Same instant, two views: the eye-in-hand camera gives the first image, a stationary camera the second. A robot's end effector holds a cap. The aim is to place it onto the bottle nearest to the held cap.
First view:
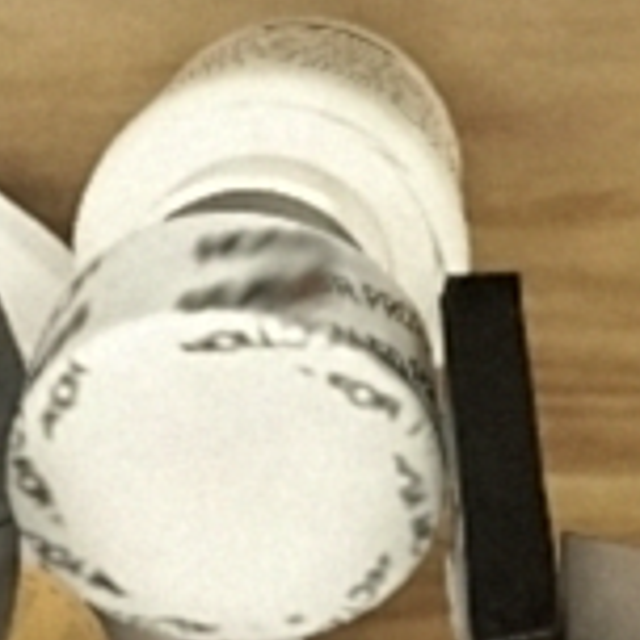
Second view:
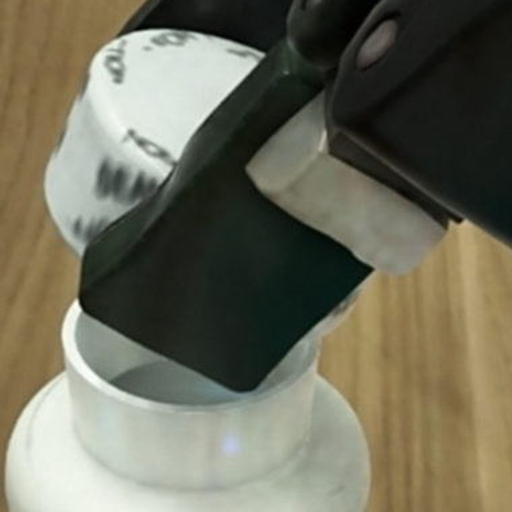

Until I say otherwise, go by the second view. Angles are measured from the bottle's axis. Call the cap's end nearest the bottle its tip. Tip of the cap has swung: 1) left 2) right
1
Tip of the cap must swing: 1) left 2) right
2
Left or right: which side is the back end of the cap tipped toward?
Right
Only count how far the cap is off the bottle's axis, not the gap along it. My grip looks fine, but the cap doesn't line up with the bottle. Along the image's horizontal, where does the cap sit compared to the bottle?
To the right of it.
